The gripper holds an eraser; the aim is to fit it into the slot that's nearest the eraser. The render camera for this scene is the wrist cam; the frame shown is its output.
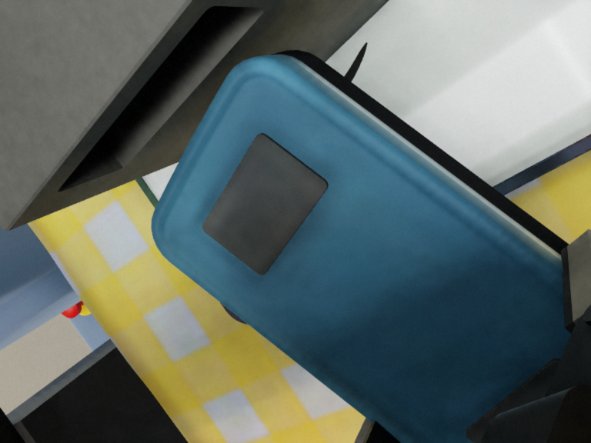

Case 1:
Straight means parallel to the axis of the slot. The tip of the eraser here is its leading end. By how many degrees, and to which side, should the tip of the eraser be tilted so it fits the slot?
13° to the right
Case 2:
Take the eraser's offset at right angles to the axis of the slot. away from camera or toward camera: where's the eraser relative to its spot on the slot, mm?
away from camera, 11.9 mm
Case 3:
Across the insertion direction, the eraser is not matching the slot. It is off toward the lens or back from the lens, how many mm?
Back from the lens, 11.9 mm.
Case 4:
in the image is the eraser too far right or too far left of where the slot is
too far right
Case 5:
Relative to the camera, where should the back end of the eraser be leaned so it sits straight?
Away from the camera
